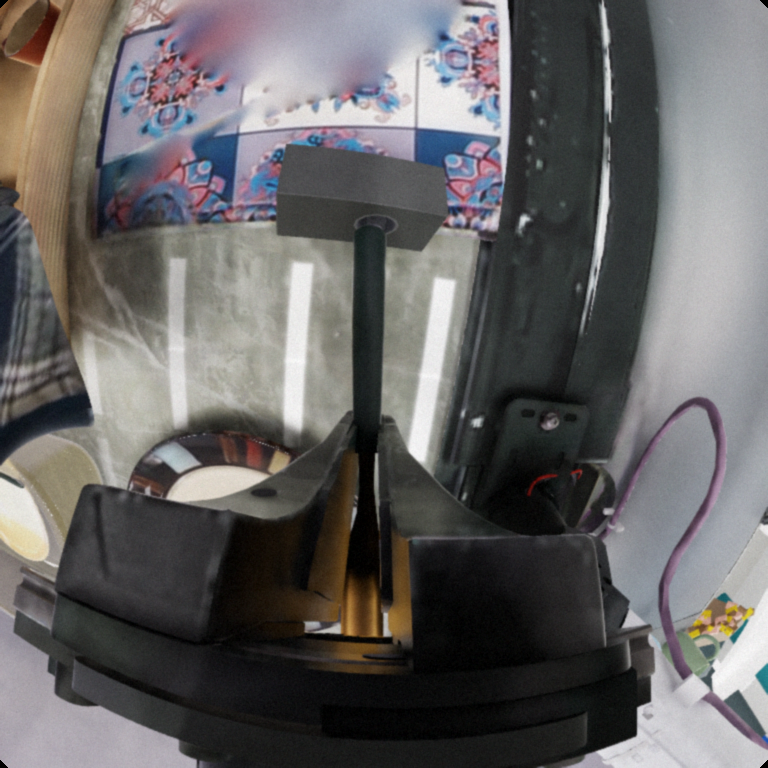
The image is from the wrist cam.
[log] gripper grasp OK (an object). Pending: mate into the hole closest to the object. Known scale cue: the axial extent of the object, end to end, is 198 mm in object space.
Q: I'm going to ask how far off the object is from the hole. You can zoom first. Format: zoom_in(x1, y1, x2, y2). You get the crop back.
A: zoom_in(250, 130, 460, 340)
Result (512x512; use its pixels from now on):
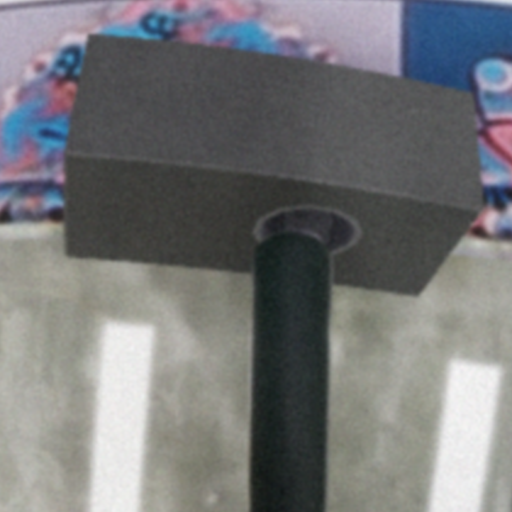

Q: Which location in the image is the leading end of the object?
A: [292, 238]

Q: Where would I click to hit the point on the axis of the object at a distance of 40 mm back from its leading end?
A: [287, 457]

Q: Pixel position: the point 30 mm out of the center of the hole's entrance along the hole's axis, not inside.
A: [304, 377]

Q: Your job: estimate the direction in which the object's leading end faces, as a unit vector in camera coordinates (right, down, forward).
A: [0.01, -0.99, 0.16]

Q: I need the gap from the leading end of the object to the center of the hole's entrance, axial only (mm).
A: 8.5 mm

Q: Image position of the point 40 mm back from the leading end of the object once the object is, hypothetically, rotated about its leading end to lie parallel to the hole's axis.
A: [286, 458]

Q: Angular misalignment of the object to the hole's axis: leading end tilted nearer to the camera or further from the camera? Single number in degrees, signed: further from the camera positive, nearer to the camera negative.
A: 0

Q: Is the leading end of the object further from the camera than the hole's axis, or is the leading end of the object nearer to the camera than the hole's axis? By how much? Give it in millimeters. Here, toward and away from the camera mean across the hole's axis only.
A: nearer, 10.7 mm
